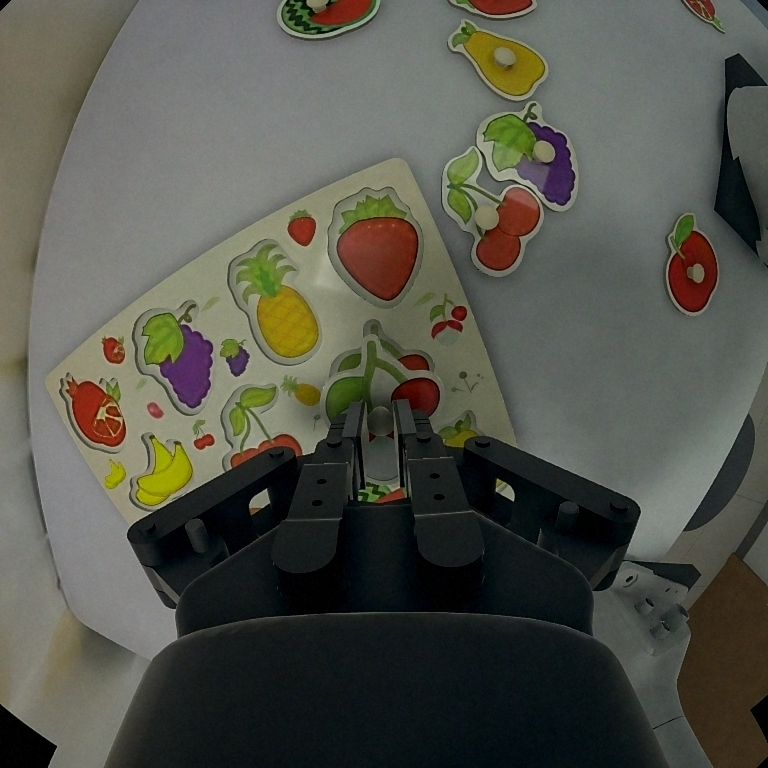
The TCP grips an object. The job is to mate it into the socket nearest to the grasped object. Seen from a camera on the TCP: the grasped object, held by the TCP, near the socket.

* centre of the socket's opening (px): (378, 392)
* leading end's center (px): (377, 416)
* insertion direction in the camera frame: [-0.01, -0.29, 0.96]
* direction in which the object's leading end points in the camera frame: [-0.02, -0.40, 0.92]
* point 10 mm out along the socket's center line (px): (378, 398)
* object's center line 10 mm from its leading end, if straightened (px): (377, 424)
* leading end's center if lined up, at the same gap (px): (378, 414)
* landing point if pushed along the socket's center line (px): (377, 393)
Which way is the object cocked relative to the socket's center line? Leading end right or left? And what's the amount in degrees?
0.4° left
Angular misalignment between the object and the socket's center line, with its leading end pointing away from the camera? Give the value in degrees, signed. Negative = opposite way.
-6.6
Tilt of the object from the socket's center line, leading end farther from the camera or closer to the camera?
closer
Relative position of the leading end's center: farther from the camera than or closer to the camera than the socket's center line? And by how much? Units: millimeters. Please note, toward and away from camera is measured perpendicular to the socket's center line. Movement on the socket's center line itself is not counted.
0.7 mm farther
